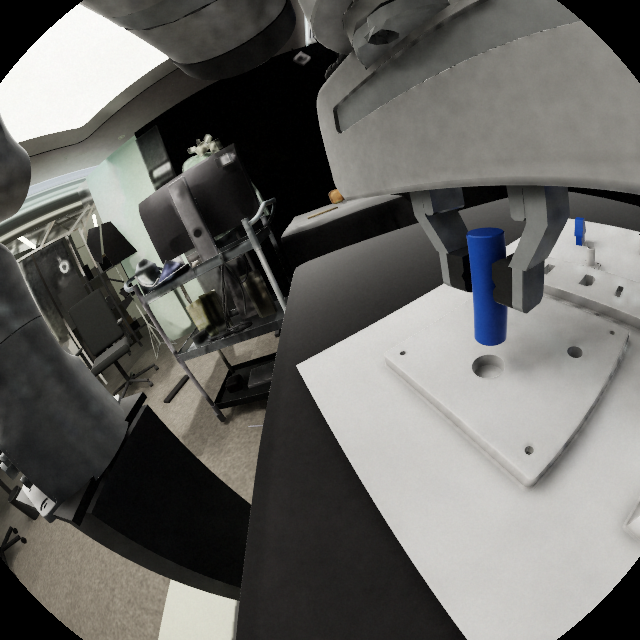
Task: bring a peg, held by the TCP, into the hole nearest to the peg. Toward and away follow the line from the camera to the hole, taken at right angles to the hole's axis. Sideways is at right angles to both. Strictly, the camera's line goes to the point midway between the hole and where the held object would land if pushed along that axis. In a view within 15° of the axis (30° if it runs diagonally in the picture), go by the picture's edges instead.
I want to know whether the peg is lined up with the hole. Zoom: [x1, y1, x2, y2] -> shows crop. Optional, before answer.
[410, 180, 610, 380]
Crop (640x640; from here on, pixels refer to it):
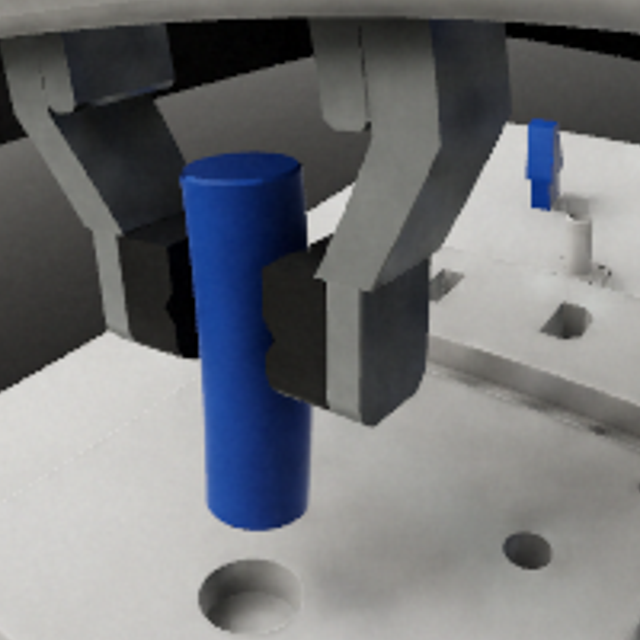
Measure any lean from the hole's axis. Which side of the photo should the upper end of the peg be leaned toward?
The left.
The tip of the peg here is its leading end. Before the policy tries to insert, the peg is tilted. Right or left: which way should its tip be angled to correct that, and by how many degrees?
Right, 3 degrees
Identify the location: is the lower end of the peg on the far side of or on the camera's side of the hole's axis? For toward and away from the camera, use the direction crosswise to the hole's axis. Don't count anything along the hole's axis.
far side
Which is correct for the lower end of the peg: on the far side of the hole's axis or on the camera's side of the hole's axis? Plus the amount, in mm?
2 mm to the far side
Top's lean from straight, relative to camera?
3° away from the camera.
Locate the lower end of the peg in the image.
[257, 501]
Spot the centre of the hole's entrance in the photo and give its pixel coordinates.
[250, 594]
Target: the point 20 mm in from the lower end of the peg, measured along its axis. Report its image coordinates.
[257, 377]
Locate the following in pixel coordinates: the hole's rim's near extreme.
[249, 633]
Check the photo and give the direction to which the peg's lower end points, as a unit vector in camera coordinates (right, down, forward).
[0.30, 0.86, 0.41]
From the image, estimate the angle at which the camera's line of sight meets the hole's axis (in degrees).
47
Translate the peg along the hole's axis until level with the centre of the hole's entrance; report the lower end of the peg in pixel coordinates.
[258, 586]
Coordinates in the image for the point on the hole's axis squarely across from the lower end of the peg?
[249, 509]
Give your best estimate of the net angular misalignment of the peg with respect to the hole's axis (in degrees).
4
